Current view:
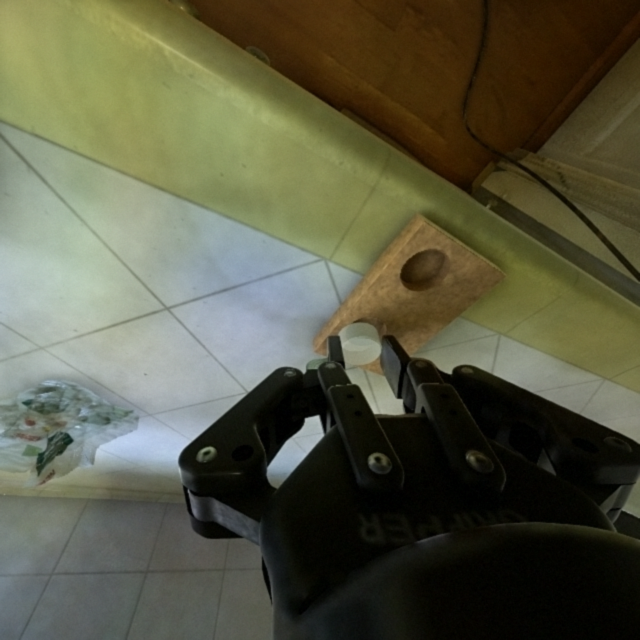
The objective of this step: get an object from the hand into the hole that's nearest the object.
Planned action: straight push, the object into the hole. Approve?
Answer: No. Move the object 6.1 mm right and 3.0 mm farther from the camera. Then slide it straight in.
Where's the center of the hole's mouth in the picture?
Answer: [366, 332]
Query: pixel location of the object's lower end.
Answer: [357, 337]
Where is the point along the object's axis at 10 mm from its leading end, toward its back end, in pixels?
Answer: [359, 349]
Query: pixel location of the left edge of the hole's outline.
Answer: [345, 336]
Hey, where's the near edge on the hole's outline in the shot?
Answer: [363, 317]
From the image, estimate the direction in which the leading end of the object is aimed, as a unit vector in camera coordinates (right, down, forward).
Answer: [-0.03, -0.66, 0.75]
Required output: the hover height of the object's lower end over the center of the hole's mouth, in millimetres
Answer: 5.9
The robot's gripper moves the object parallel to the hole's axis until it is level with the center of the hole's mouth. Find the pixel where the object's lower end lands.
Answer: [356, 331]
